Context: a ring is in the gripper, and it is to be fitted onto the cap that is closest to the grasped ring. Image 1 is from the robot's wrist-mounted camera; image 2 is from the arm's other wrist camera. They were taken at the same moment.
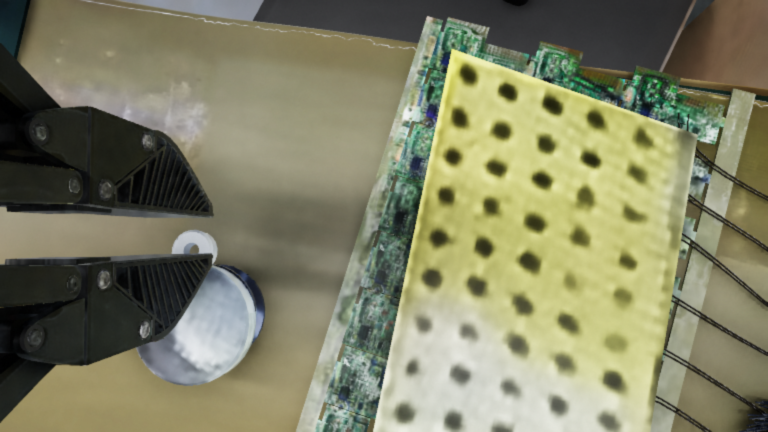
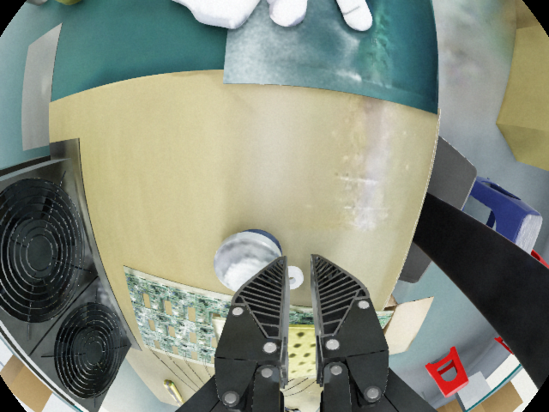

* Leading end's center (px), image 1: (197, 251)
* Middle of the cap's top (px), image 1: (188, 324)
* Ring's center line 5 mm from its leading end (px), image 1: (191, 250)
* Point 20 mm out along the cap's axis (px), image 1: (163, 329)
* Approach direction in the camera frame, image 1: [0.07, 0.11, 0.99]
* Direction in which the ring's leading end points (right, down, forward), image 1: [0.08, 0.17, 0.98]
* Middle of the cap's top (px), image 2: (247, 269)
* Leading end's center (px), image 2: (290, 276)
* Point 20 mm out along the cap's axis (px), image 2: (243, 289)
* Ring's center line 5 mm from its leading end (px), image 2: (291, 280)
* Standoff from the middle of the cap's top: 4.7 mm
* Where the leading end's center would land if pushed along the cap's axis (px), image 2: (289, 271)
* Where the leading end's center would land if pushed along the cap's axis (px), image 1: (202, 252)

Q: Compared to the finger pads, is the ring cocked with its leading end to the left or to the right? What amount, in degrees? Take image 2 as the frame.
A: Can't tell exactly from this view: somewhere between 25.0° left and 5.0° right. I'd look again from closer, or from another side.

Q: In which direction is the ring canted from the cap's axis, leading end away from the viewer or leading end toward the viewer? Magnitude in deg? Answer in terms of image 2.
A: Away, 0.8°

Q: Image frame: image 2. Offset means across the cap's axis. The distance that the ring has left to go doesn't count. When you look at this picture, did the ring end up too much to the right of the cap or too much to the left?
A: right

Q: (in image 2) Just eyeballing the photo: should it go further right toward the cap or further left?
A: It should go further left.

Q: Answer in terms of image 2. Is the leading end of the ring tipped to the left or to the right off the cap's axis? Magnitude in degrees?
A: Left, 3.3°
